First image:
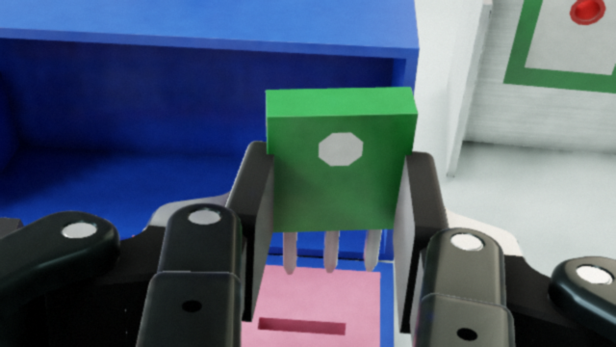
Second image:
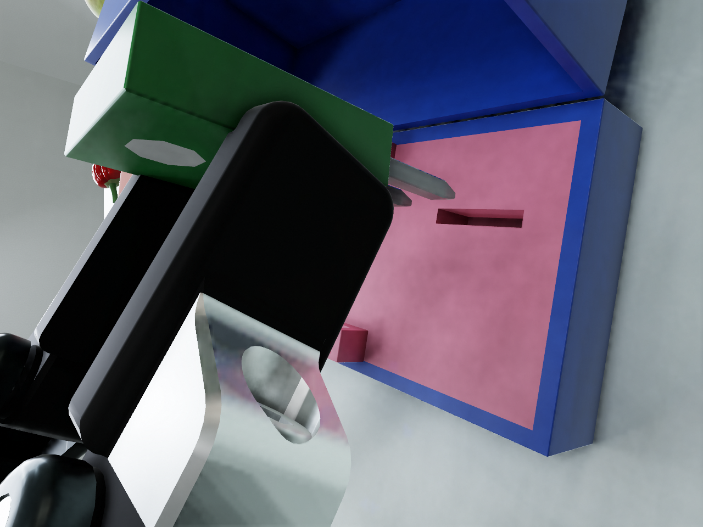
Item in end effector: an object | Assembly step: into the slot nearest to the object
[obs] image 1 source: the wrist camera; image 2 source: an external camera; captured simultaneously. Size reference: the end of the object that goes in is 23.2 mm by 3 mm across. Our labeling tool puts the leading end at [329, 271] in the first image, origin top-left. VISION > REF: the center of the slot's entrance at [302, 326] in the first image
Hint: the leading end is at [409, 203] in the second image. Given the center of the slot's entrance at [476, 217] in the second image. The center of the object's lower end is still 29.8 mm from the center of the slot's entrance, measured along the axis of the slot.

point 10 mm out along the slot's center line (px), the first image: [302, 306]
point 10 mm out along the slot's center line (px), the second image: [449, 209]
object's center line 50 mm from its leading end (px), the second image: [130, 105]
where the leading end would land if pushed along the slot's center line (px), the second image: [500, 228]
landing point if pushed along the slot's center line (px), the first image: [326, 335]
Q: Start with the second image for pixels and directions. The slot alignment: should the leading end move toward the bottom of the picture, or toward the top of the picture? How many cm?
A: up, 0.09 cm
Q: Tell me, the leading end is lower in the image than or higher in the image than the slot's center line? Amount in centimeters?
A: lower, 0.09 cm
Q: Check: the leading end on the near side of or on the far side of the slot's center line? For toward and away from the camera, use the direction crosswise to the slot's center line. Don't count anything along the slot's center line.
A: near side
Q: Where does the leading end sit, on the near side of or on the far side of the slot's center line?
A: near side
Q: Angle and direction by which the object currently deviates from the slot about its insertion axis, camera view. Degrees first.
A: 8° counterclockwise
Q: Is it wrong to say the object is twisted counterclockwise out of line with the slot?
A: No
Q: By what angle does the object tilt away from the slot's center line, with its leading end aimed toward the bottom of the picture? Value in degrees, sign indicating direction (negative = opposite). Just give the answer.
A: 3
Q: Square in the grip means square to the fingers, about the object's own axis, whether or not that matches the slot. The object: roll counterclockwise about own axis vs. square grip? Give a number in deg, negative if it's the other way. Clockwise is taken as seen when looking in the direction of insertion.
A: 9
